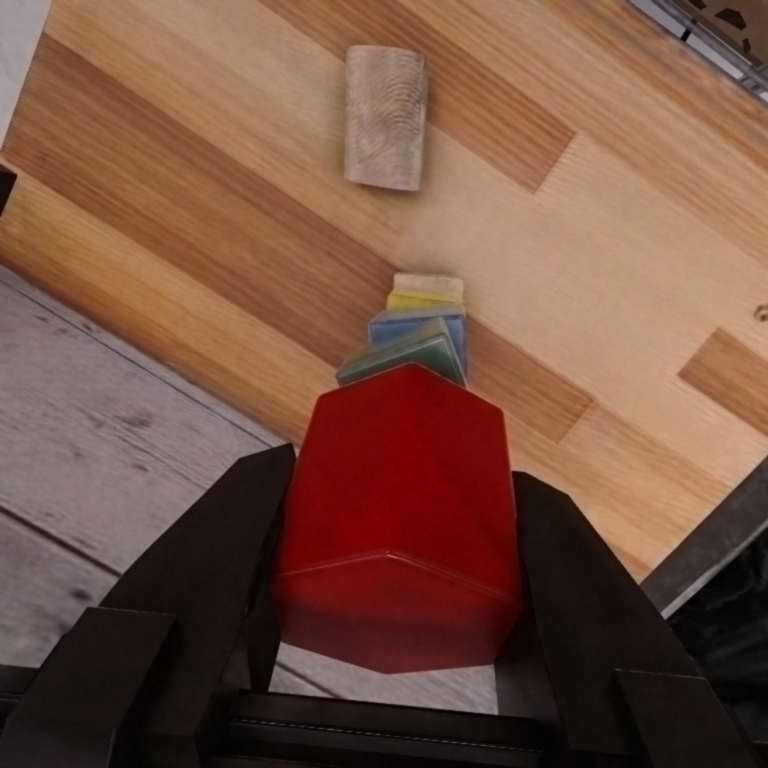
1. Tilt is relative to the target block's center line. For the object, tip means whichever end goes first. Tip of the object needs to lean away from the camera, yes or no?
Yes
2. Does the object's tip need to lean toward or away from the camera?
It needs to lean away from the camera.
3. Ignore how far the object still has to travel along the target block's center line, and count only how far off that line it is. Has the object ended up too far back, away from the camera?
Yes
